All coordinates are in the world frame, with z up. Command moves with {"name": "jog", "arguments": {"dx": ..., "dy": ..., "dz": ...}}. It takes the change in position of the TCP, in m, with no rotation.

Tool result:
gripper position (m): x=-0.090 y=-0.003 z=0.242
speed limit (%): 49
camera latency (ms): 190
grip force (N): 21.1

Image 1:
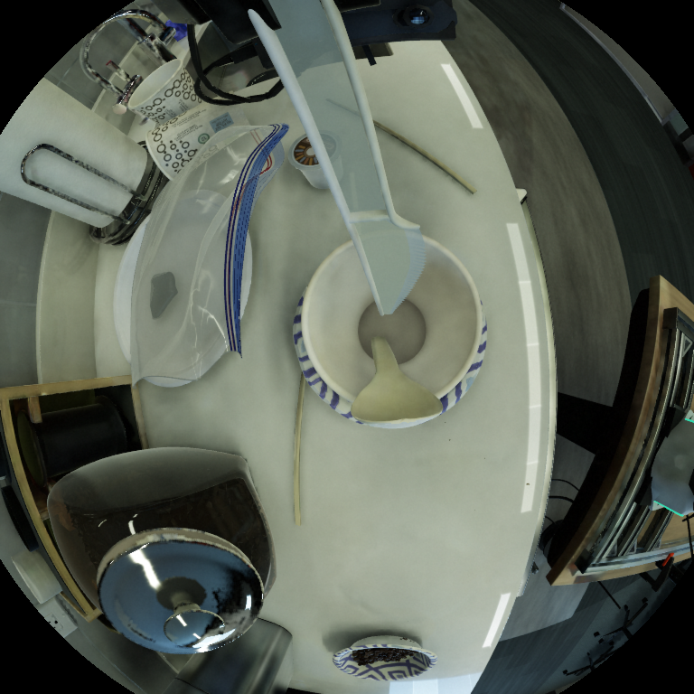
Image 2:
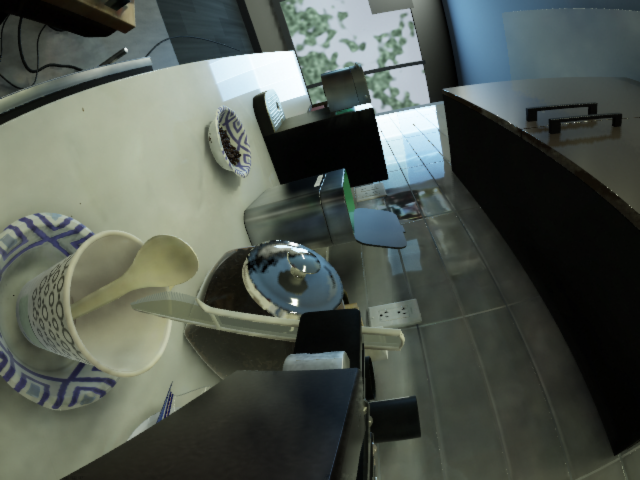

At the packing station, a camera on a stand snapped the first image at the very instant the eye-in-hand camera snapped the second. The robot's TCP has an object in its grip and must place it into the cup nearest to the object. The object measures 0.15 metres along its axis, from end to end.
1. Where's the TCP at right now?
x=-0.090 y=-0.003 z=0.242
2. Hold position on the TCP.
{"name": "jog", "arguments": {"dx": 0.000, "dy": 0.000, "dz": 0.000}}
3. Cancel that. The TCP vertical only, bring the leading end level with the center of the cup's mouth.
{"name": "jog", "arguments": {"dx": 0.000, "dy": 0.000, "dz": -0.003}}
